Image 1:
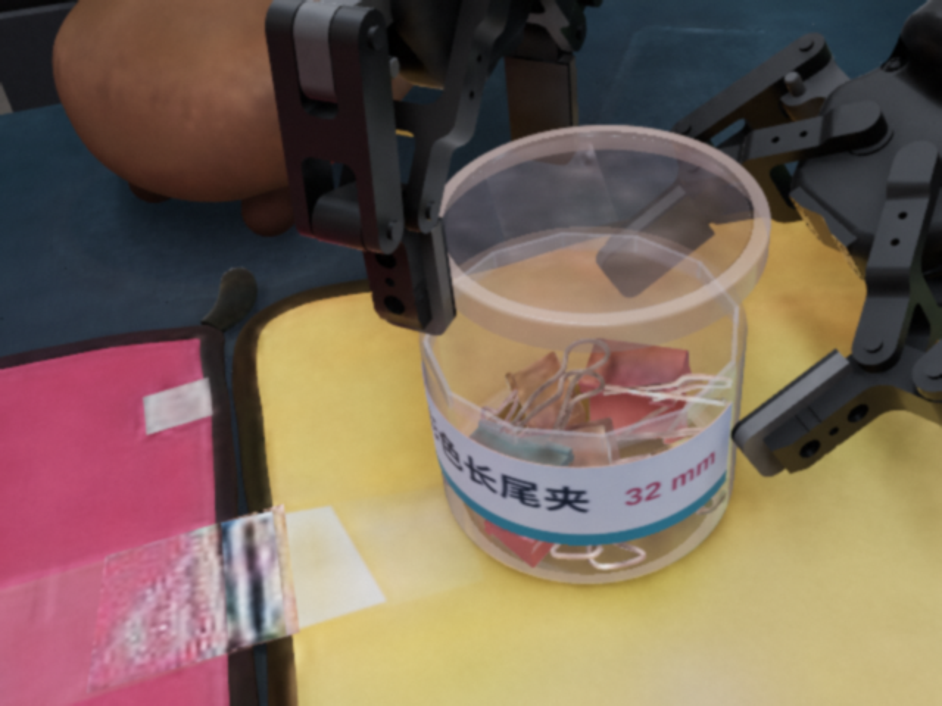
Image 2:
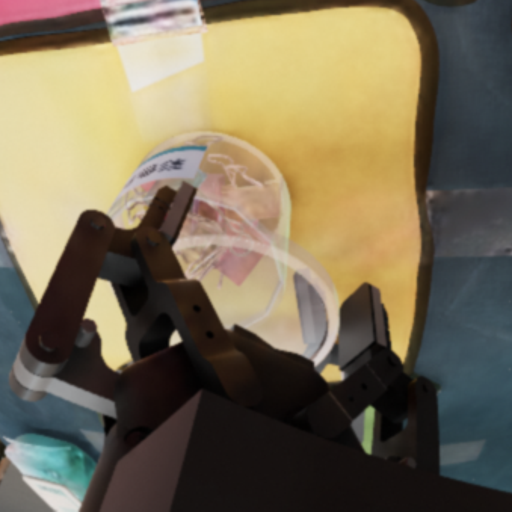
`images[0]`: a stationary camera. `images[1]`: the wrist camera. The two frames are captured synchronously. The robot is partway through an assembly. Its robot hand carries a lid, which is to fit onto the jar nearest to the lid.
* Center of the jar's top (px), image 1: (580, 324)
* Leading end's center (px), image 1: (596, 240)
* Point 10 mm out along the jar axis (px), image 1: (579, 297)
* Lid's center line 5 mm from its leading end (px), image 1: (595, 226)
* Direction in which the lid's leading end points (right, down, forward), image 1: [0.09, 0.74, 0.67]
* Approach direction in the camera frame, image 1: [0.10, 0.74, 0.66]
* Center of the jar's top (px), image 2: (187, 273)
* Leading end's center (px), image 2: (230, 309)
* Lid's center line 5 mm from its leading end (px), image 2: (228, 316)
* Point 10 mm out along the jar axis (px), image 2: (182, 287)
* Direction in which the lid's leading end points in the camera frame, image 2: [0.18, -0.44, 0.88]
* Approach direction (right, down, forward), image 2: [0.18, -0.44, 0.88]
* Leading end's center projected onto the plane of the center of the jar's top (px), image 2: (233, 290)
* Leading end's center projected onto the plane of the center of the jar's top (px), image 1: (597, 273)
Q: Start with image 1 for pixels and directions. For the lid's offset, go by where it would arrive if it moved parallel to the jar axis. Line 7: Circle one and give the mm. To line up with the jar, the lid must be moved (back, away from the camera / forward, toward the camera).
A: Forward, toward the camera, 23.4 mm
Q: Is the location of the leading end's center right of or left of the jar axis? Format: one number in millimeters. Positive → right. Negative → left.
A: 5.5
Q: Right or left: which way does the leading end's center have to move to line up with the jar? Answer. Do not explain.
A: Left
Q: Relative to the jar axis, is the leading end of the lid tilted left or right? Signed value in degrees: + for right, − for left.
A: -0.2
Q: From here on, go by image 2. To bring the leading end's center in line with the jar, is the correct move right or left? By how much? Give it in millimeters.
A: Left, 23.8 mm
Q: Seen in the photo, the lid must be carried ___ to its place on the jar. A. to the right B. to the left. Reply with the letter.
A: B
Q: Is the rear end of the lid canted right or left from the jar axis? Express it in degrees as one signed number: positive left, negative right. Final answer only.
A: 0.5
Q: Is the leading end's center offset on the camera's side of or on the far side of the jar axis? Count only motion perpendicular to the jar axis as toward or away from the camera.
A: Far side
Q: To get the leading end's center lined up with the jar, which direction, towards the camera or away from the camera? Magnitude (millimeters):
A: Towards, 3.1 mm
